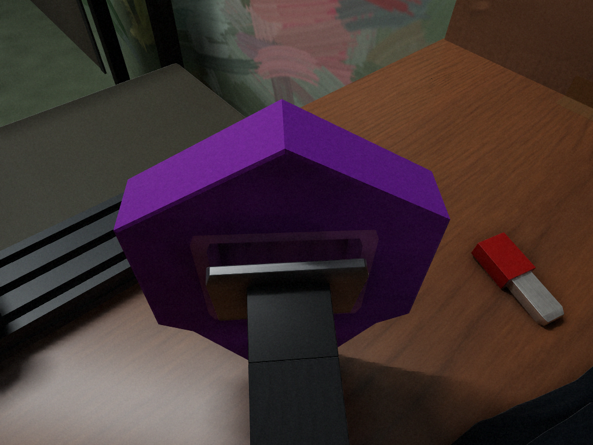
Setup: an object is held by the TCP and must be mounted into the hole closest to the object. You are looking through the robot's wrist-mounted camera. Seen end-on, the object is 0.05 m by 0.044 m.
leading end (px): (285, 284)
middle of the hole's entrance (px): (285, 280)
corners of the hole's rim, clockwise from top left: (204, 243), (364, 238), (349, 308), (221, 313)
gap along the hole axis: 4 mm
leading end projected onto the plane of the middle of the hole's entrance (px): (285, 273)

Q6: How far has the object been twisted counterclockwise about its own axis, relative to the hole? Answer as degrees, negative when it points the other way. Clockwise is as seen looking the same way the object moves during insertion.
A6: -1

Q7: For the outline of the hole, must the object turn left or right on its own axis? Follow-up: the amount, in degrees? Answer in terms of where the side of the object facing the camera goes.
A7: 1° left

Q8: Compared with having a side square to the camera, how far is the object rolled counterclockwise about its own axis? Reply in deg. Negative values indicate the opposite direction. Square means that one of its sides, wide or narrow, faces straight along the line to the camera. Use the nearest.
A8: -3

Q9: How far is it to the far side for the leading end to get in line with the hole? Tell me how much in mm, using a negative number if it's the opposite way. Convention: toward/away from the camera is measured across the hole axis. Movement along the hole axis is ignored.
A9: +4

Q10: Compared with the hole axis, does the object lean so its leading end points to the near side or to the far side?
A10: near side

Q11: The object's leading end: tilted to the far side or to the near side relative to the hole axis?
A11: near side
